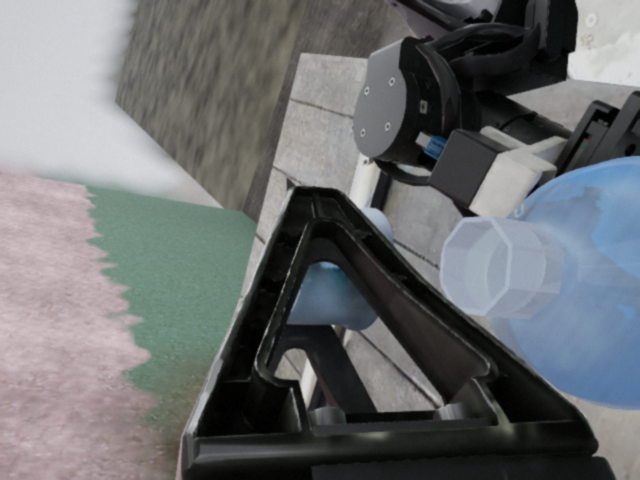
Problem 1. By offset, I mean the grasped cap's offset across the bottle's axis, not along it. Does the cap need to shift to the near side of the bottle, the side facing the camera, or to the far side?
near
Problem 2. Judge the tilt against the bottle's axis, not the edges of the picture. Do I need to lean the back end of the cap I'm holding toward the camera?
Yes.
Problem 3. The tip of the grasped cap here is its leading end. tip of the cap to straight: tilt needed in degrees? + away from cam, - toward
+8°
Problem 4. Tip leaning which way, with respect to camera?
Toward the camera.
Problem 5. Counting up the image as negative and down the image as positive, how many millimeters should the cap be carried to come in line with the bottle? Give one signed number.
-5.3 mm
